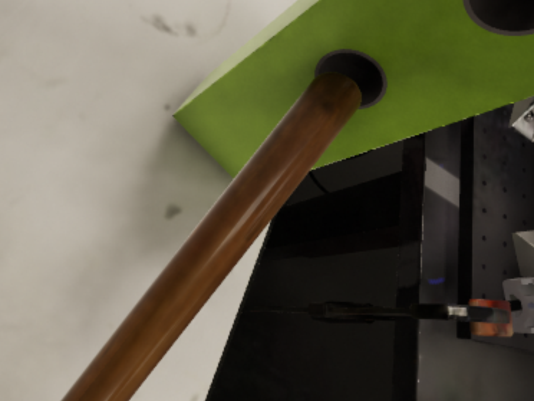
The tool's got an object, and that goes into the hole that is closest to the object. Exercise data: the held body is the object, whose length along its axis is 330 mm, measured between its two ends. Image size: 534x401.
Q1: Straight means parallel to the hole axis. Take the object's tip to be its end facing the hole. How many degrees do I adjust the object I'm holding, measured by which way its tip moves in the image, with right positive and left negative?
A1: -2°
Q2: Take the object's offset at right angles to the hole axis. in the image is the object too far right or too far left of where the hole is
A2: too far left
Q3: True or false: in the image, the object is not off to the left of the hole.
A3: False
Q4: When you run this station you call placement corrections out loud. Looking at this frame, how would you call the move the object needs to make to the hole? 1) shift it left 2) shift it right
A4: 2
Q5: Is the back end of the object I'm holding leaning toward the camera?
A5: No.
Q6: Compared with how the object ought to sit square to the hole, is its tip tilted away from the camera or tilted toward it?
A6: Toward it
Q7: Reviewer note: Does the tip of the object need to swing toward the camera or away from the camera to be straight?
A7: The tip needs to swing 3° away from the camera.
